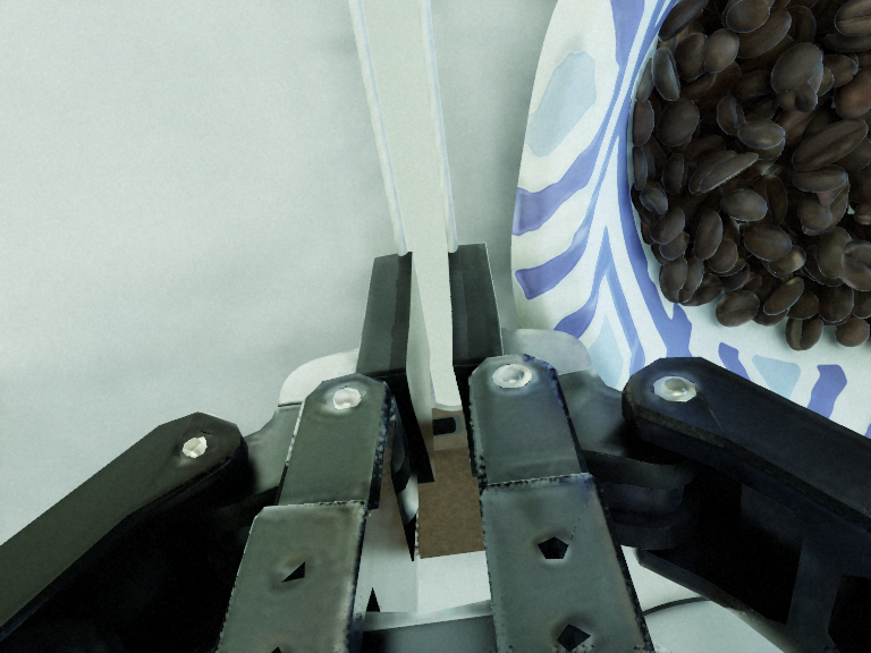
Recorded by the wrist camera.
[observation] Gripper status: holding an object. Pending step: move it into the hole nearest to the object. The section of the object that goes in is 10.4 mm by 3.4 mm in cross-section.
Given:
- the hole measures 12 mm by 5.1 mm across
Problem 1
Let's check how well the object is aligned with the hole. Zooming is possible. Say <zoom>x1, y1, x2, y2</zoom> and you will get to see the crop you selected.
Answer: <zoom>380, 250, 610, 480</zoom>
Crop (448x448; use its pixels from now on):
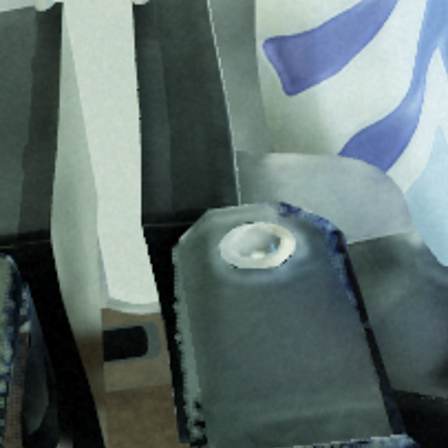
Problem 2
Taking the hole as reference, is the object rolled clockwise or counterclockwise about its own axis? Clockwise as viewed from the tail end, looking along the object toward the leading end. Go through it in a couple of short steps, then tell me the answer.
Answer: Across its leading end, its midline runs from (96, 308) to (189, 309)
Matched to the hole, that would run from (96, 315) to (189, 302)
So it's rolled about 11° clockwise
So: clockwise
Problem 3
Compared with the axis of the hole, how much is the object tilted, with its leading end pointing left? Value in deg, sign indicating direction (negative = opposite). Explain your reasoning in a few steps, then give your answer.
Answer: Leading end at (142, 308)
30 mm back along its center line: (103, 59)
If it were straight, that would be at (98, 59)
The difference has a component of 5.2 px right
At about 10.84 px/mm, that's 5.2 / 10.84 = 0.5 mm
Its tail end leans asin(0.5 / 30) = 1° that way, so its leading end points left
So: 1
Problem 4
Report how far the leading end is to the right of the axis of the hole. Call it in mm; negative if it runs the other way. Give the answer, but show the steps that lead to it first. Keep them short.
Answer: Leading end at (142, 308), hole at (93, 347)
Gap along the axis ≈ 7.7 mm
Pushed straight in, it lands at (152, 364)
Its miss has a component of 55.2 px right
Scale that way ≈ 9.29 px/mm
Offset = 55.2 / 9.29 = 5.9 mm
So: 5.9
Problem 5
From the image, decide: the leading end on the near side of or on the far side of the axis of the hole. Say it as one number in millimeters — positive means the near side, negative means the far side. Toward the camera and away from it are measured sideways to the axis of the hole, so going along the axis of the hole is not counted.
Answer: 4.5
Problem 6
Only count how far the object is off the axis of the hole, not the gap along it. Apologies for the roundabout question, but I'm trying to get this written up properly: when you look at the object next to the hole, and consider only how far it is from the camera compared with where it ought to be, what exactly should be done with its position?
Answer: Move it farther from the camera
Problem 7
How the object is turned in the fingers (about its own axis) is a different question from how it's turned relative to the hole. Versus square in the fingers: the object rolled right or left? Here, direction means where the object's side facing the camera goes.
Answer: left
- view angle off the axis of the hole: 49°
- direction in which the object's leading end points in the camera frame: [0.13, 0.82, 0.55]
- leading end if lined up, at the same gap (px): (82, 293)
